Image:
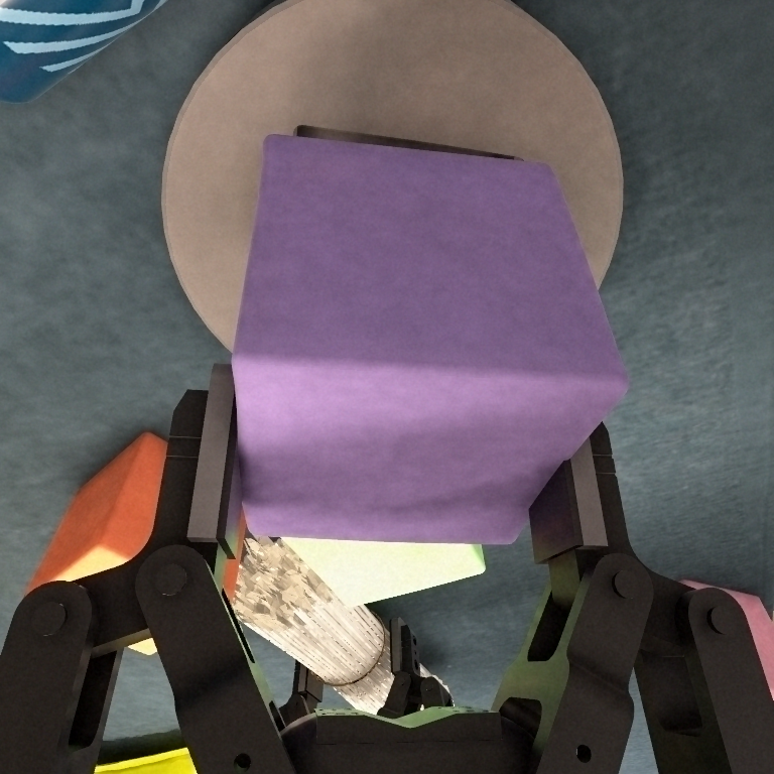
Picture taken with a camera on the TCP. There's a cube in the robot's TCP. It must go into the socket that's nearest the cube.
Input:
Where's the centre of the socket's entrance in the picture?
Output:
(393, 249)
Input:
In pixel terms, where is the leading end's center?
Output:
(392, 258)
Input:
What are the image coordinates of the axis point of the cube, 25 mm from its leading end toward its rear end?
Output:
(396, 322)
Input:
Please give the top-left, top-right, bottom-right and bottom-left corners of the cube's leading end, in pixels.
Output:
(264, 129), (552, 160), (478, 346), (271, 333)
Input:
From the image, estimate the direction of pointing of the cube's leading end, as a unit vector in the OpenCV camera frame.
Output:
[-0.03, -0.80, 0.60]
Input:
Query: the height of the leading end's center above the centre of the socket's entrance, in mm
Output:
31.8
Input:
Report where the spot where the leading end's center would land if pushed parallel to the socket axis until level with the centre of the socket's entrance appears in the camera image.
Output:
(389, 212)
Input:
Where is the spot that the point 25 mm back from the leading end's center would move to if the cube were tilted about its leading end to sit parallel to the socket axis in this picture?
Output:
(395, 306)
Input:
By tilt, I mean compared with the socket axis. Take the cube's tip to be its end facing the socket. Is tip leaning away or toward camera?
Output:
toward
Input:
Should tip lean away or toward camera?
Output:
away
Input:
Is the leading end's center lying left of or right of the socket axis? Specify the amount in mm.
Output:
0.5 mm left
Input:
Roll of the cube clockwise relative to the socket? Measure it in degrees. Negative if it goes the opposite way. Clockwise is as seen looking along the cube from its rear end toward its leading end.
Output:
-1
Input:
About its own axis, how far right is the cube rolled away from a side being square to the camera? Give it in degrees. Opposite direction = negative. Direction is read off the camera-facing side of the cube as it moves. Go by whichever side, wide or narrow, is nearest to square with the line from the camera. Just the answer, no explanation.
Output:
+11
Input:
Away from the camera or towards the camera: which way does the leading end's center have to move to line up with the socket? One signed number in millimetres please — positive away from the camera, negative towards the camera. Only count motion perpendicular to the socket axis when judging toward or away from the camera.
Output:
+13.2
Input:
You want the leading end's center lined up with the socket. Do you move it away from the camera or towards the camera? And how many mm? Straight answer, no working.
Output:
13.2 mm away
